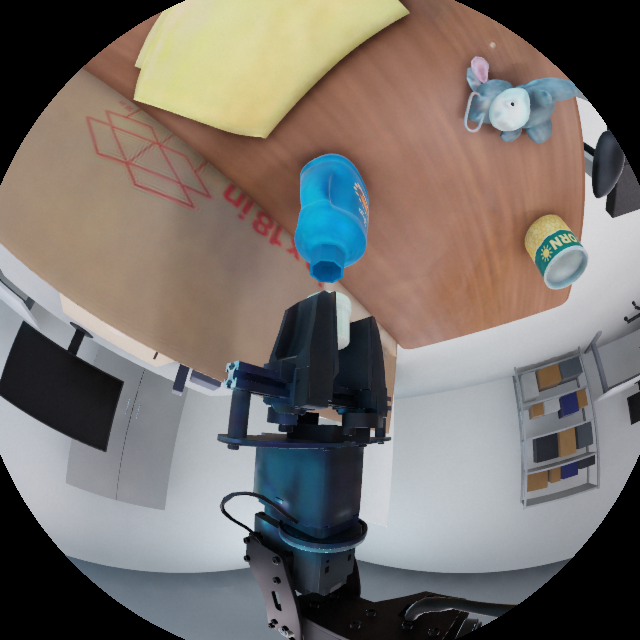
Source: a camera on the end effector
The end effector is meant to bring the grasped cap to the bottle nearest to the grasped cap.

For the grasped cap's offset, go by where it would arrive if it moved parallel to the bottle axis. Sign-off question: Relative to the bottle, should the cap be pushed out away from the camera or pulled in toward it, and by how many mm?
In toward the camera, 5 mm

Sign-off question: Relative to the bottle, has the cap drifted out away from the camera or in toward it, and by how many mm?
Out away from the camera, 5 mm

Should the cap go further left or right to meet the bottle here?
left

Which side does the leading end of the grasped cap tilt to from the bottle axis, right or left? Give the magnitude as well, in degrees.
7 degrees left

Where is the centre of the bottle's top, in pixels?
(326, 271)

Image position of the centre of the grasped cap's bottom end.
(327, 304)

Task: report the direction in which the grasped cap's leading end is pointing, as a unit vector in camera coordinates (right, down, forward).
[-0.02, -0.87, 0.49]

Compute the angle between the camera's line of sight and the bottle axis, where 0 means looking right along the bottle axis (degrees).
46

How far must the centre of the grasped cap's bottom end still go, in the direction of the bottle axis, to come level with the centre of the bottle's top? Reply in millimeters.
19 mm

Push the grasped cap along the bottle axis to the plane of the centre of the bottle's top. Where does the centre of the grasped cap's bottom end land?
(329, 278)
